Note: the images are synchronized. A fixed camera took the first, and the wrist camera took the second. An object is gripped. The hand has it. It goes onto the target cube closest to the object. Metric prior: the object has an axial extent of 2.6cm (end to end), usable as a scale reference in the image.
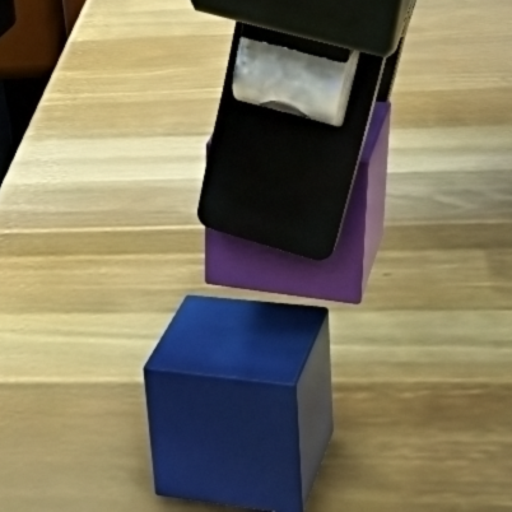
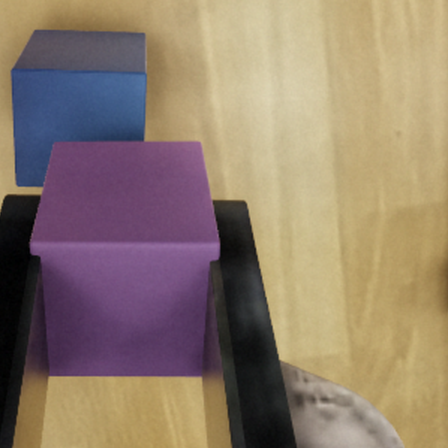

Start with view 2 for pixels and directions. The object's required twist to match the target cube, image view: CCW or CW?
CW

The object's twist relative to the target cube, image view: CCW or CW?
CCW

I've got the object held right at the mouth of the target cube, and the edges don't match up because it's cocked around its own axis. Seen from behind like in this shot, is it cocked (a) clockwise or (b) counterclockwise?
b

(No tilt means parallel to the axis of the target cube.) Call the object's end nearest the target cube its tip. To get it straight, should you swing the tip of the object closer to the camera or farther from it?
farther

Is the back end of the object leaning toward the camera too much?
No

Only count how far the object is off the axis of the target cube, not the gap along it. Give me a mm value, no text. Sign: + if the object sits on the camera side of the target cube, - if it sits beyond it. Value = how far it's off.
-7.1

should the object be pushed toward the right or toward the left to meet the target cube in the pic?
toward the left

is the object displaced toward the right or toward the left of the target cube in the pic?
toward the right
